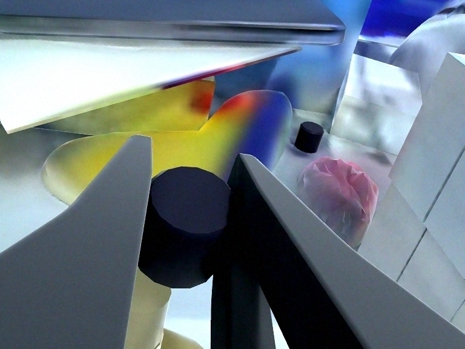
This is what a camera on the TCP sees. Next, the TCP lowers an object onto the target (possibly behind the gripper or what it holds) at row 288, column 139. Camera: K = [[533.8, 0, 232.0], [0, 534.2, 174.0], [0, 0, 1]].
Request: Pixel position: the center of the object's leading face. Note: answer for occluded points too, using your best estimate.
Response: [176, 251]
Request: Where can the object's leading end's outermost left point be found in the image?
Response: [131, 241]
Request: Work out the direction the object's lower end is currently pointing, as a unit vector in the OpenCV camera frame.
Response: [-0.27, 0.67, 0.69]
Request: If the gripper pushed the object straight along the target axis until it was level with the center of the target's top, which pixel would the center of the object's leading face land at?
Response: [166, 295]
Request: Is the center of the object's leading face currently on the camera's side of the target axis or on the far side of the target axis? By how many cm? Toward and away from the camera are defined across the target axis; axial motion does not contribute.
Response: camera's side, 0.06 cm
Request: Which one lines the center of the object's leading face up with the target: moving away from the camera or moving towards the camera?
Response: away
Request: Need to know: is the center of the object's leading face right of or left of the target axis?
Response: right
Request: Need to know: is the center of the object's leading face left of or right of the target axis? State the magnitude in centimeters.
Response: right, 0.49 cm
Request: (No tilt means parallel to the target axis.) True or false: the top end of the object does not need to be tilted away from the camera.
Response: False
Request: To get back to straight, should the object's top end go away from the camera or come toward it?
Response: Away
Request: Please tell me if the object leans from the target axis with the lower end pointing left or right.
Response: left
